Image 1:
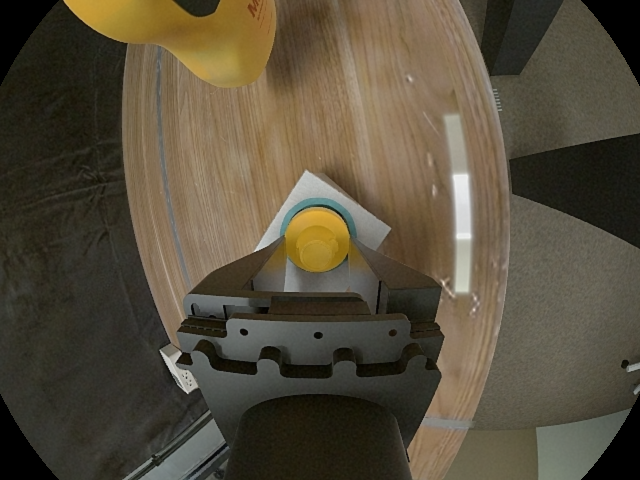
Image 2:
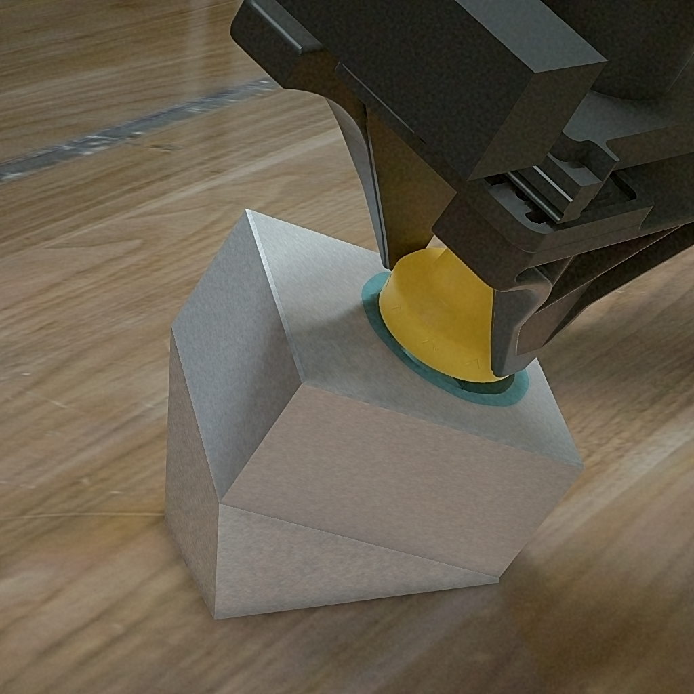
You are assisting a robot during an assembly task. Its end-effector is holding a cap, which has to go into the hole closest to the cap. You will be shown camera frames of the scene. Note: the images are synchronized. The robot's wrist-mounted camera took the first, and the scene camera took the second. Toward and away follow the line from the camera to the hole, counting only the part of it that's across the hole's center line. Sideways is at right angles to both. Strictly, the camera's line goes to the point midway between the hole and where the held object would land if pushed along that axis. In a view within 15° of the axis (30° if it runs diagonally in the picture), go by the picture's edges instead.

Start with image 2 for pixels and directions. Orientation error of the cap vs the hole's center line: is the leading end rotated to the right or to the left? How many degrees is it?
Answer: right, 4°

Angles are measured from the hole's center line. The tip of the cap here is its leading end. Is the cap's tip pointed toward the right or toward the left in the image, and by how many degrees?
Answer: Toward the right, 4°

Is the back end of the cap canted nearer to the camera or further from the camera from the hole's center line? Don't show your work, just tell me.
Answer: nearer

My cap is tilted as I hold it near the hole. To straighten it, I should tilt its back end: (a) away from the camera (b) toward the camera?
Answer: a

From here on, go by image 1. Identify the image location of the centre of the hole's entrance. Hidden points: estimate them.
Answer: [318, 236]

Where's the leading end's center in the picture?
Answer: [317, 237]

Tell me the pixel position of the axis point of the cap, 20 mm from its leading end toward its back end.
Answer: [316, 249]

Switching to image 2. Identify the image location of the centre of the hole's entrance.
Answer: [445, 337]

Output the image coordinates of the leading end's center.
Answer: [449, 327]

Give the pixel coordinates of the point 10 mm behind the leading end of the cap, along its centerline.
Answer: [466, 299]

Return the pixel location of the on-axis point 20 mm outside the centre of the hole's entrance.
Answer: [486, 281]

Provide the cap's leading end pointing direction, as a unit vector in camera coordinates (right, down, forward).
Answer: [-0.40, 0.71, 0.58]

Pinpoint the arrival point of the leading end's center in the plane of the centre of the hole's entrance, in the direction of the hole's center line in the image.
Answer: [443, 336]

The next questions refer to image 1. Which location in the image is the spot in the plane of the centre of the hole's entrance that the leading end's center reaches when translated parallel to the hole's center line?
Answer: [317, 236]

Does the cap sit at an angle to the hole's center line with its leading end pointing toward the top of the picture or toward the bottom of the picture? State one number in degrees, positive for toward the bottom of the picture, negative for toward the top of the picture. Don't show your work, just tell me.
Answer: -8
